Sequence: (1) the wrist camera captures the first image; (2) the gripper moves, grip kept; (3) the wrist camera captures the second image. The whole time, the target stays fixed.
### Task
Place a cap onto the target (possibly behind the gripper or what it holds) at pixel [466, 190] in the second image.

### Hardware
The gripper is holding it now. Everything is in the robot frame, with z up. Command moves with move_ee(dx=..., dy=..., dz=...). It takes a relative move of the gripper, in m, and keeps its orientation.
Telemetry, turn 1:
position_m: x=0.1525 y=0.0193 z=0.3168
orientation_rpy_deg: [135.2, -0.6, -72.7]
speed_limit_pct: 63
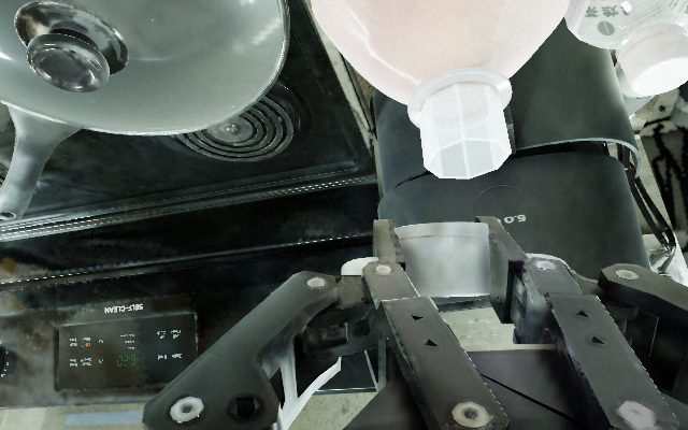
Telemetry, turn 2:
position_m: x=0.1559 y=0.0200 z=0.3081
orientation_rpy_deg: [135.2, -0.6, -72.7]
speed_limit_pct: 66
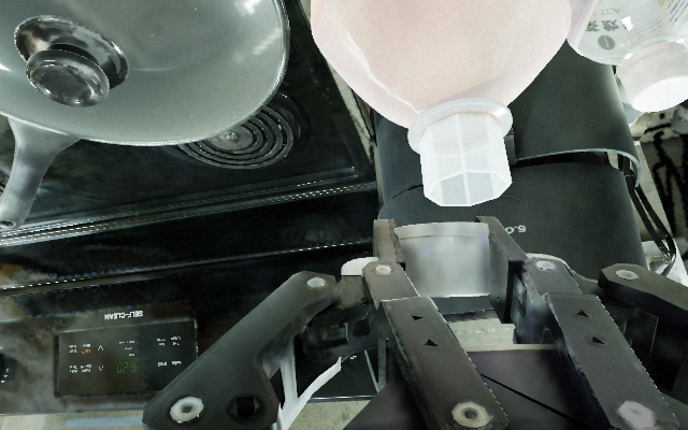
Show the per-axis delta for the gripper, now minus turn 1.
x=0.0034 y=0.0007 z=-0.0087

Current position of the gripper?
x=0.1559 y=0.0200 z=0.3081
